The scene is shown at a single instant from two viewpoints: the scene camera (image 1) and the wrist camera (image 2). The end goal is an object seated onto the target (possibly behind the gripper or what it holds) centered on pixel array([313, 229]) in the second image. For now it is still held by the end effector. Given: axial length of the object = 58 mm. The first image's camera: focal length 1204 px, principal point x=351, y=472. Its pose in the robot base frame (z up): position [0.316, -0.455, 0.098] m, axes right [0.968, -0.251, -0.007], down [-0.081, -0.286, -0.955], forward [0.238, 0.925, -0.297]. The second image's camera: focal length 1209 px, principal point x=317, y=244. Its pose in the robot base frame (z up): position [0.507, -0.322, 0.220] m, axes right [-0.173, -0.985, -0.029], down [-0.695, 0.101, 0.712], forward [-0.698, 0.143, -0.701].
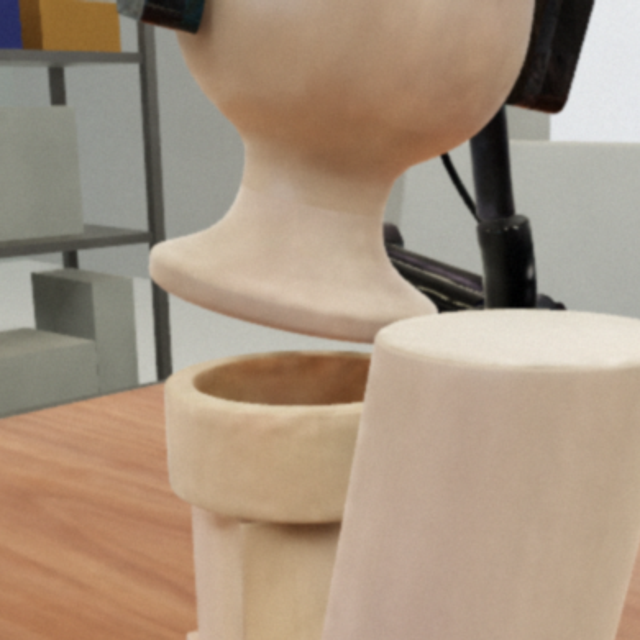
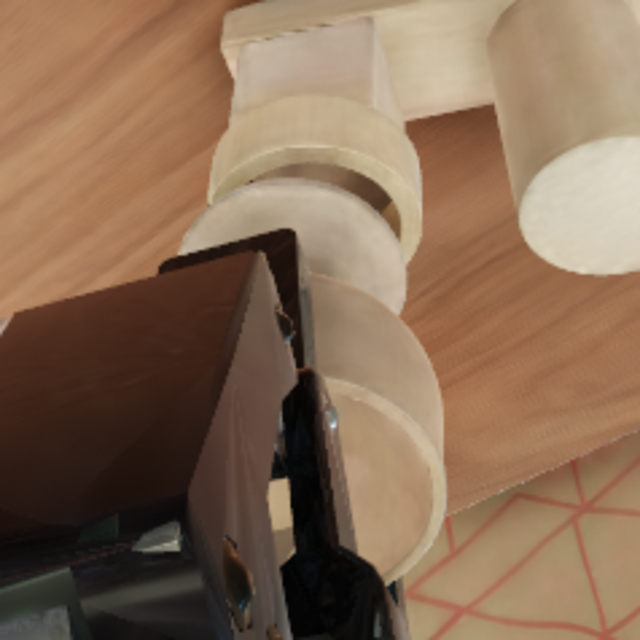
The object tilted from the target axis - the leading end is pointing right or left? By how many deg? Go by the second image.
Left, 1.0°
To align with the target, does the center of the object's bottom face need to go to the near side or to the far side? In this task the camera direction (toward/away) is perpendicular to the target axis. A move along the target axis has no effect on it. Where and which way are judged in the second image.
Near side
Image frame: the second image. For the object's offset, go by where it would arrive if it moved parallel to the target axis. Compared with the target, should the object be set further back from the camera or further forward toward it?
Further forward
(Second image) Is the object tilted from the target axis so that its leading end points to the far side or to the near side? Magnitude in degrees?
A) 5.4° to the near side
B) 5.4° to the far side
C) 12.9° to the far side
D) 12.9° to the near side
C
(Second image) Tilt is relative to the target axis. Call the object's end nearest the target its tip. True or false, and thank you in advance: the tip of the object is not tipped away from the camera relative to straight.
False
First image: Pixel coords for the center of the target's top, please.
x=306, y=377
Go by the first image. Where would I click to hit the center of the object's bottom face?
x=291, y=304
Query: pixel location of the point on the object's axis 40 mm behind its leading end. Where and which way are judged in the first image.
x=351, y=15
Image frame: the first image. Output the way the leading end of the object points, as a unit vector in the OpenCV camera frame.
[-0.22, 0.93, 0.30]
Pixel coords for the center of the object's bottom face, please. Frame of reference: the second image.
x=290, y=274
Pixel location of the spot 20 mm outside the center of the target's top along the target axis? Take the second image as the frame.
x=310, y=309
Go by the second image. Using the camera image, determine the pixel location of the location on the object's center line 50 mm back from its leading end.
x=284, y=465
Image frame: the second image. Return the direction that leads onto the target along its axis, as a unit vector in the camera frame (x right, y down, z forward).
[0.03, -0.71, 0.70]
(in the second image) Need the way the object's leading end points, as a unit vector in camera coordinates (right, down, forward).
[0.00, -0.54, 0.84]
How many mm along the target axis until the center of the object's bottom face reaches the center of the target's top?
9.9 mm
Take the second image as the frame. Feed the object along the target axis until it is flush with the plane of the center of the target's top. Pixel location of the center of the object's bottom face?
x=293, y=235
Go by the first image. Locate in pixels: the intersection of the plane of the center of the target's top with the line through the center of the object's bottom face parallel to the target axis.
x=292, y=372
